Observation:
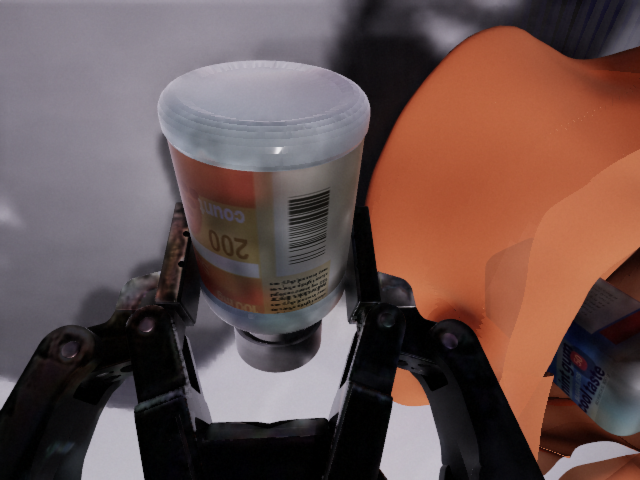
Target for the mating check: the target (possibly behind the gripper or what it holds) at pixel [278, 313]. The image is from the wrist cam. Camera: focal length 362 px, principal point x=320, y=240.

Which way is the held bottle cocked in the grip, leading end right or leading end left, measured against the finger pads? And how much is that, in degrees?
Right, 1°

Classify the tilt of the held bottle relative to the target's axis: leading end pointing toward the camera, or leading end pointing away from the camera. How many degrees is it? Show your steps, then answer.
If it were straight, the held bottle would be seen about 49° from end-on
It's seen about 38° from end-on
Its back end leans 49 - 38 = 11° toward the camera, so its leading end points away from the camera
Answer: Away, 11°

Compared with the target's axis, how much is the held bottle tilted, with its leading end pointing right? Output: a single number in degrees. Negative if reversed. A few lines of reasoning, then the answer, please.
Leading end at x=277, y=310
50 mm back along its center line: x=272, y=219
If it were straight, that would be at x=273, y=205
The difference has a component of 1.0 px left
At about 2.84 px/mm, that's 1.0 / 2.84 = 0.4 mm
Its back end leans asin(0.4 / 50) = 0° that way
Answer: 0

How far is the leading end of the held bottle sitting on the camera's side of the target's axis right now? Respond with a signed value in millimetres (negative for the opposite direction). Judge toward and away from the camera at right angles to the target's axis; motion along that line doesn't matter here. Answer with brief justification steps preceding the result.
Leading end at x=277, y=310, target at x=278, y=313
Gap along the axis ≈ 3.6 mm
Pushed straight in, it lands at x=277, y=317
Its miss has a component of 3.3 px toward the camera
Scale that way ≈ 1.53 px/mm
Offset = 3.3 / 1.53 = 2.2 mm
Answer: 2.2
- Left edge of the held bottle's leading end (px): x=241, y=313
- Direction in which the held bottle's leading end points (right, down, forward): [-0.05, 0.75, 0.65]
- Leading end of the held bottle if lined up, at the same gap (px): x=278, y=307
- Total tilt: 11°
